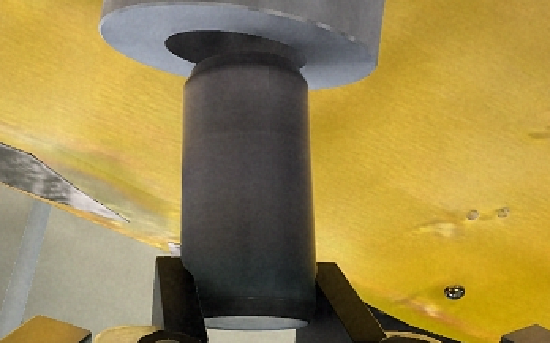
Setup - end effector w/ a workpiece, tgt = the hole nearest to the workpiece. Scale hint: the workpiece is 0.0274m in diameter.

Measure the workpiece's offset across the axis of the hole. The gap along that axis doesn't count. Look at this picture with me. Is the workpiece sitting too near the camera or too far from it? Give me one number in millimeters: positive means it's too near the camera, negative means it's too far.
+2.4 mm

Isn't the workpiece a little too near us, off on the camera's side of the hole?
Yes

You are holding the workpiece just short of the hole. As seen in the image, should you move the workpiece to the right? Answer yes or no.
No

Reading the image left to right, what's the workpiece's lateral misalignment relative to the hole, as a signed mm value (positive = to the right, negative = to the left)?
+2.8 mm

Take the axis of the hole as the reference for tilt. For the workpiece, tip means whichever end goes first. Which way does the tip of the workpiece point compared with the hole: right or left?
Left

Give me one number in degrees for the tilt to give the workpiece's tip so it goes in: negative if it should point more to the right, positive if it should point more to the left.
-8.2°

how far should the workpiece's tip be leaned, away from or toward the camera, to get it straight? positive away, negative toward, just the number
-10.3°

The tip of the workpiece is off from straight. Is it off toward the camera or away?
away
